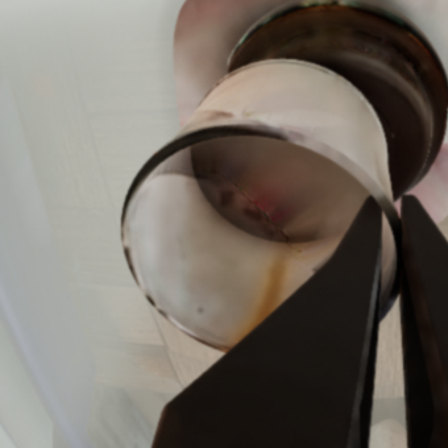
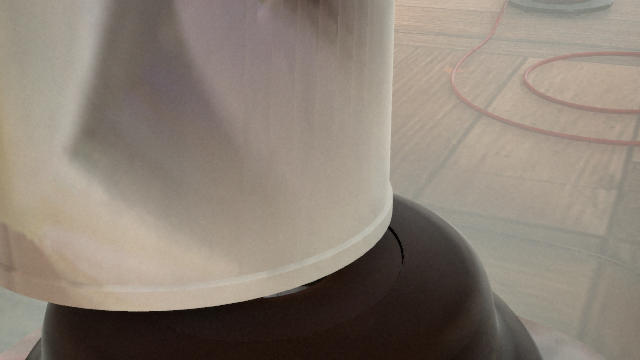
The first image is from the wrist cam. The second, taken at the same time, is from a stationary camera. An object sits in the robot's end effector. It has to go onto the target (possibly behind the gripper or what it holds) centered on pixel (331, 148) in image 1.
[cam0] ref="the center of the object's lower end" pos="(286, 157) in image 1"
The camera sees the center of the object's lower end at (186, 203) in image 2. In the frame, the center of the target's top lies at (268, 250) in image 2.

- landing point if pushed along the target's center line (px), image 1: (287, 149)
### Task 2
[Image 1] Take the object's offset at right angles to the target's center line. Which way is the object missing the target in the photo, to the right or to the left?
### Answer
It's missing it to the left.
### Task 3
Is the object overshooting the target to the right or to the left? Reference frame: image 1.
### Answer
left
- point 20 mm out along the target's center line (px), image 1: (329, 182)
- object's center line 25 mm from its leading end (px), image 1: (275, 196)
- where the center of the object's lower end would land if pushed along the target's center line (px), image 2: (190, 233)
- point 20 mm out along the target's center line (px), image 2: (258, 125)
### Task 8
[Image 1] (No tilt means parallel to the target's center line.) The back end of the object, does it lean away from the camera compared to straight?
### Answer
No
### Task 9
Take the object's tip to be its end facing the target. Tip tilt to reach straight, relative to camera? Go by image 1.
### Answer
4.9° toward the camera.
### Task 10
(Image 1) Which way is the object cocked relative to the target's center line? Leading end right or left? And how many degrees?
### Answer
1.0° right
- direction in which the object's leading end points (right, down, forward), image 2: [0.00, 0.93, 0.36]
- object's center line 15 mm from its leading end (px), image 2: (179, 109)
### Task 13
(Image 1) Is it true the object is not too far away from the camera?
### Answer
No
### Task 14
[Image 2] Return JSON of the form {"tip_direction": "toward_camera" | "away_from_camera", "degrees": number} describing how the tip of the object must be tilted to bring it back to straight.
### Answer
{"tip_direction": "away_from_camera", "degrees": 4.1}
